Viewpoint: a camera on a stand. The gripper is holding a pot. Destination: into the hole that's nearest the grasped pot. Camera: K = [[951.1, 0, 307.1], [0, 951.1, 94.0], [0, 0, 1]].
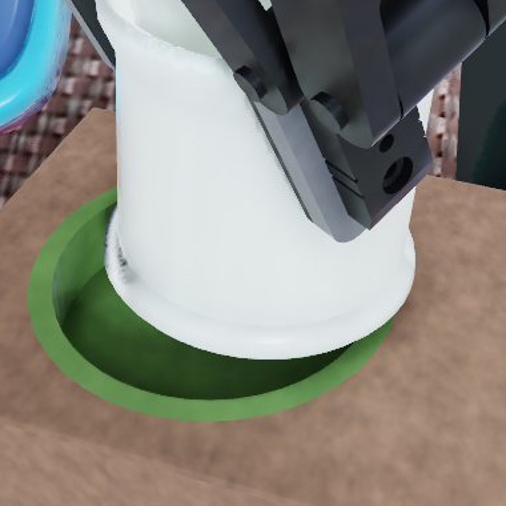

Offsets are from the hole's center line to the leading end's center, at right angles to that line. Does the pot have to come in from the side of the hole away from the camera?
Yes
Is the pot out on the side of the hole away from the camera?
Yes
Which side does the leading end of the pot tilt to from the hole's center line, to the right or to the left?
left
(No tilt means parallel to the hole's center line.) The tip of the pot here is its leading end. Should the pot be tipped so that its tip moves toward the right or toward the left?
Its tip should move toward the right.
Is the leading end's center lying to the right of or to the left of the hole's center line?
right
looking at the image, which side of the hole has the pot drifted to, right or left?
right
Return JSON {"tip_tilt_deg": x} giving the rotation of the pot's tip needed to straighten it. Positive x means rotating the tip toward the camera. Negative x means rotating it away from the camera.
{"tip_tilt_deg": -2}
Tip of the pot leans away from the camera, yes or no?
No
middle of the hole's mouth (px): (216, 272)
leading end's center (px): (260, 252)
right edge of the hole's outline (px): (375, 271)
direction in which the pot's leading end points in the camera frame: [-0.09, 0.87, 0.49]
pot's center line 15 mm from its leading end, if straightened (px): (261, 196)
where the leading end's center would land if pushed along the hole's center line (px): (260, 262)
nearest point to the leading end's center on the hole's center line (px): (216, 263)
